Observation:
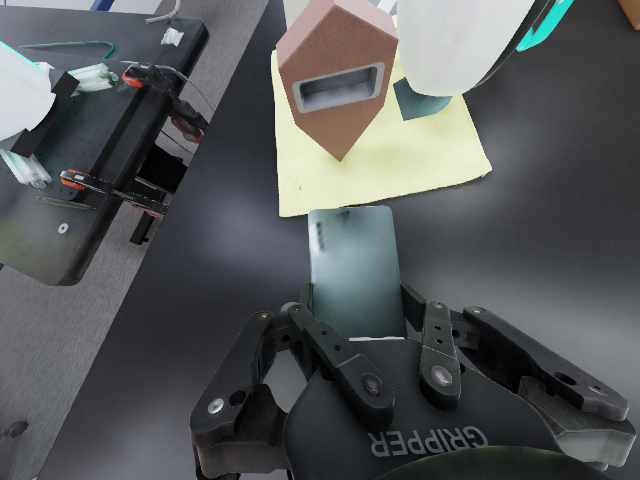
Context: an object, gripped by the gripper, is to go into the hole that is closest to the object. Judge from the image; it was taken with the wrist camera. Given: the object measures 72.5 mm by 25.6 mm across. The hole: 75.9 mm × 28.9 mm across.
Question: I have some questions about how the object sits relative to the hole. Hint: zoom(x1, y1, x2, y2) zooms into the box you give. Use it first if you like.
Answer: zoom(90, 0, 480, 390)
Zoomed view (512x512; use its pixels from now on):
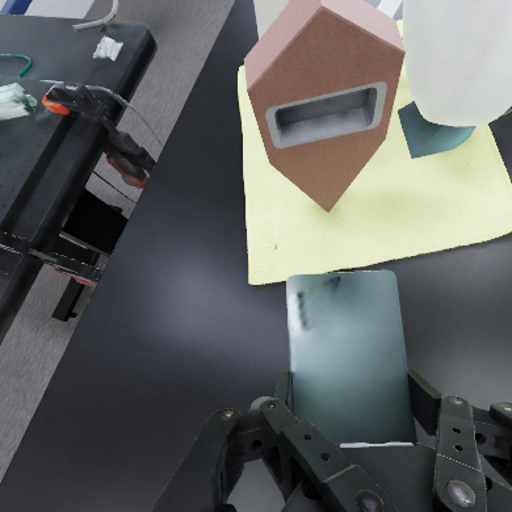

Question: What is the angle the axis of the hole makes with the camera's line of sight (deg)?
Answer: 39°

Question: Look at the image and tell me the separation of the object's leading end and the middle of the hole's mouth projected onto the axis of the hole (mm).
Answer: 126.0 mm

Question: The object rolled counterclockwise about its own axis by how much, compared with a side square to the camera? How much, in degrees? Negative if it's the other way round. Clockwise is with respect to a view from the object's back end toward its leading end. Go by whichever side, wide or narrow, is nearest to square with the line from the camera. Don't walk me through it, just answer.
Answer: -11

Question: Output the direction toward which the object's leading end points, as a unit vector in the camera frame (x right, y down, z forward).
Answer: [-0.06, -0.98, 0.16]

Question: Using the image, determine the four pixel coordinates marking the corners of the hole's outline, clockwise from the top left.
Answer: (273, 110), (378, 85), (372, 125), (281, 145)

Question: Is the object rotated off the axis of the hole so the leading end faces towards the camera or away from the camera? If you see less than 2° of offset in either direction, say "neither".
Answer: Towards

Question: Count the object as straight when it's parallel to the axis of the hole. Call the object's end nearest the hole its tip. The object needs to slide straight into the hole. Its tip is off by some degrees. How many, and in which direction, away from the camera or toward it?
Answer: 3 degrees, toward the camera.

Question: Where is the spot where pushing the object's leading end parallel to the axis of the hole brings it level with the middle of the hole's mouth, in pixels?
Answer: (314, 132)

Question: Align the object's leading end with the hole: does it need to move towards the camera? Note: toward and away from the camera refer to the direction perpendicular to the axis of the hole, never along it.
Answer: Yes

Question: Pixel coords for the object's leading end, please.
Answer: (338, 276)

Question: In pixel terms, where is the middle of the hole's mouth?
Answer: (325, 118)

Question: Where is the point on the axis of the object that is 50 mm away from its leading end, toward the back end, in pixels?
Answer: (344, 349)

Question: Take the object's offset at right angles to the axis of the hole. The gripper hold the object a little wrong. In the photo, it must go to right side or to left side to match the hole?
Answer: Right side

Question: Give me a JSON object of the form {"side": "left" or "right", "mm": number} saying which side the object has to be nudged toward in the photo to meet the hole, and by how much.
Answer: {"side": "right", "mm": 10.5}

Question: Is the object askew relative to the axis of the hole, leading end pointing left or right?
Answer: Right

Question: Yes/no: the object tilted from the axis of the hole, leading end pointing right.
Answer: Yes

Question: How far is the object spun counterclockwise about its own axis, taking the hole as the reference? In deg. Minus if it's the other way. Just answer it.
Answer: -8
